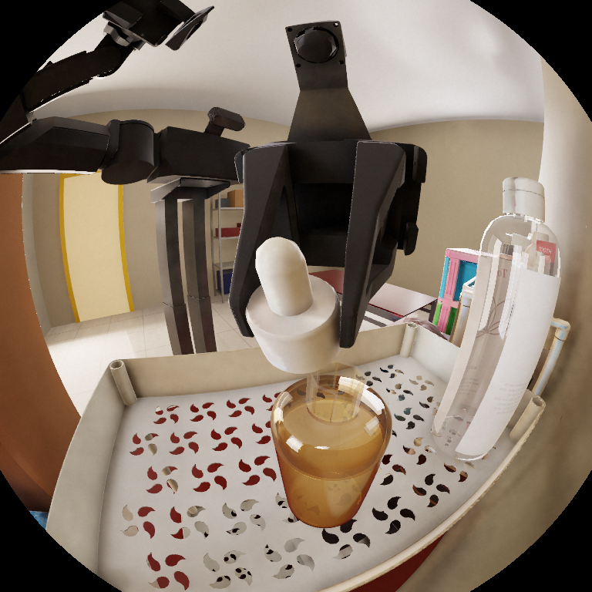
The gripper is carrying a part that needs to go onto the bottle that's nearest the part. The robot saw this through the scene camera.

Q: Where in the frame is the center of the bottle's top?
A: (336, 375)

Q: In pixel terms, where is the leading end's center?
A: (301, 338)

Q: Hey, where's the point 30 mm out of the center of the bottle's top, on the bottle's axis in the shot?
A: (346, 290)

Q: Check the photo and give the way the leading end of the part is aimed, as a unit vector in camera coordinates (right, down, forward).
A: [0.10, 0.74, 0.67]

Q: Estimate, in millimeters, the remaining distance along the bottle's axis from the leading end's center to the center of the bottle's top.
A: 15 mm

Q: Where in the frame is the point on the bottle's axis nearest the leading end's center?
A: (341, 336)

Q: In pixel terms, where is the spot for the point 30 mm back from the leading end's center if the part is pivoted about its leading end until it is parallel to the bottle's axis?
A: (304, 234)

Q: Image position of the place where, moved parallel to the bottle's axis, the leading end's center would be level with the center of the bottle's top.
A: (300, 378)

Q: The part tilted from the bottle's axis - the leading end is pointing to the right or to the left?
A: right

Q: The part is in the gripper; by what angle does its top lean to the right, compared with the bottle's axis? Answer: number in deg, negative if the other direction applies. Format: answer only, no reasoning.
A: -4

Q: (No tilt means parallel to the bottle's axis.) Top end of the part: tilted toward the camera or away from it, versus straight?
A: Toward

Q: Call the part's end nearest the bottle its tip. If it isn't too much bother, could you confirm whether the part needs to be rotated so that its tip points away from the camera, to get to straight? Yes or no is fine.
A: No

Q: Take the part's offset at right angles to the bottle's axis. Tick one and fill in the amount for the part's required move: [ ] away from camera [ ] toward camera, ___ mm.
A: Away from camera, 3 mm

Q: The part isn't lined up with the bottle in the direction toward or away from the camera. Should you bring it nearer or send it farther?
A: Farther
